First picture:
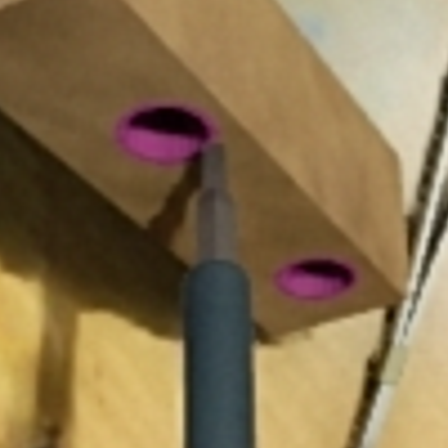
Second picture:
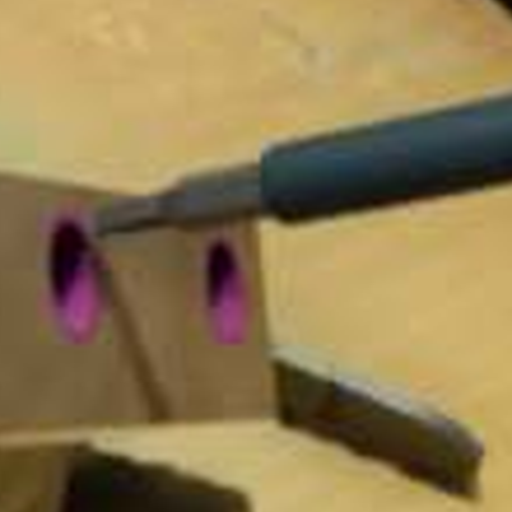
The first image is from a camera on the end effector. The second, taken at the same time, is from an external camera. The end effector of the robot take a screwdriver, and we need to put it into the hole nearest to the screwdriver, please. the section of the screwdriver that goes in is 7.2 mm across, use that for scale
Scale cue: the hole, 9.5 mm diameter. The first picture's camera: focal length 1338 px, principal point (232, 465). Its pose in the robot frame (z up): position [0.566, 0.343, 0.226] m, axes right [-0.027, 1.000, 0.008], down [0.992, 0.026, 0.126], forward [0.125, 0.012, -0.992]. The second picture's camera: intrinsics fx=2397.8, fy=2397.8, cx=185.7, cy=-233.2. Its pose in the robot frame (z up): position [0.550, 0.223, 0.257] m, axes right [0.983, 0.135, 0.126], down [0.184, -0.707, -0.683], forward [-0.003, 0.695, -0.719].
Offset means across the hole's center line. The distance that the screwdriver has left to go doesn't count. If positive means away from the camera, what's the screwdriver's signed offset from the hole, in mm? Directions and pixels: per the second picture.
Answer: +3.3 mm
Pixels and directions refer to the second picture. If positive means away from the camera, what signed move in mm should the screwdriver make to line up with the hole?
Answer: -3.3 mm
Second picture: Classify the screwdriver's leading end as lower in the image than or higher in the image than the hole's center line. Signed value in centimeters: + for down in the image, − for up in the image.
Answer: -0.42
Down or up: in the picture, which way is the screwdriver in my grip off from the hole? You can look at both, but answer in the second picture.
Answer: up
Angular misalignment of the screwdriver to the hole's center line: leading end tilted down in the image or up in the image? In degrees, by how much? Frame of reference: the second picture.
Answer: Down, 3 deg
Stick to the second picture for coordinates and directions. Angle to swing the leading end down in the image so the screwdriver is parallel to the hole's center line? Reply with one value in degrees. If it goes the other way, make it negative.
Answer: -3
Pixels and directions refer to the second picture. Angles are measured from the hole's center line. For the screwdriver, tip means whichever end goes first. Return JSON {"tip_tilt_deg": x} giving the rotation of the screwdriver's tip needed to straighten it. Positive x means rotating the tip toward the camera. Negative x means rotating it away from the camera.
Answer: {"tip_tilt_deg": 3}
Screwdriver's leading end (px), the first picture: (214, 144)
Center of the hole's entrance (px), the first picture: (166, 134)
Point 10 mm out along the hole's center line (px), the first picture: (165, 211)
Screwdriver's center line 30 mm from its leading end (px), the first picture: (218, 381)
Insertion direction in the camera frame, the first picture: [-0.01, -0.93, 0.37]
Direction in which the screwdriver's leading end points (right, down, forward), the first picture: [-0.02, -0.90, 0.44]
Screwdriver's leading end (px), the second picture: (95, 223)
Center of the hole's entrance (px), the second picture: (73, 275)
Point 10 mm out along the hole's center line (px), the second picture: (179, 261)
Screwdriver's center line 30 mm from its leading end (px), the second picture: (409, 159)
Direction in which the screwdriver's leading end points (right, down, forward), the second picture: [-0.90, 0.25, 0.37]
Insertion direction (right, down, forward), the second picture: [-0.92, 0.19, 0.33]
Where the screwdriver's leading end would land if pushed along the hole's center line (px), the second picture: (82, 225)
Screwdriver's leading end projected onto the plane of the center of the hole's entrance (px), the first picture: (214, 134)
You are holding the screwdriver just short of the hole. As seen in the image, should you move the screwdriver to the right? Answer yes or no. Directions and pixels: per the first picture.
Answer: No
